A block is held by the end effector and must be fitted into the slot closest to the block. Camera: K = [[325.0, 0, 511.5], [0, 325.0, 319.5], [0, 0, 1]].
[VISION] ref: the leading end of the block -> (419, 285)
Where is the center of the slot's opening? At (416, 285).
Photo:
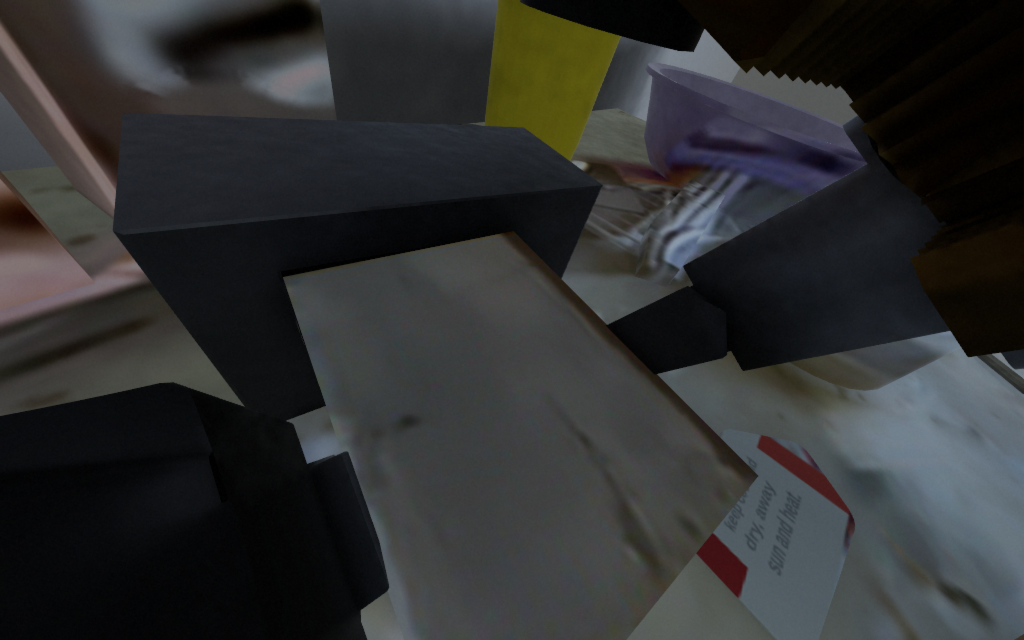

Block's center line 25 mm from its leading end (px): (455, 341)
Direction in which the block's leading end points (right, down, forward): [-0.55, -0.68, 0.48]
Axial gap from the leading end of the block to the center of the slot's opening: 0.9 mm
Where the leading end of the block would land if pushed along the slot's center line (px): (418, 283)
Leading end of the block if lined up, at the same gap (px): (417, 287)
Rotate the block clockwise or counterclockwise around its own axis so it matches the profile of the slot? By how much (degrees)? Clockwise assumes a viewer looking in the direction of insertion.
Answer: 2 deg clockwise
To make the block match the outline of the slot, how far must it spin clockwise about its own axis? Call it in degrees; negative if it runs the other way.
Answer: 2
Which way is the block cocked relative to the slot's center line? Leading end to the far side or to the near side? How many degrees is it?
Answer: 0 deg
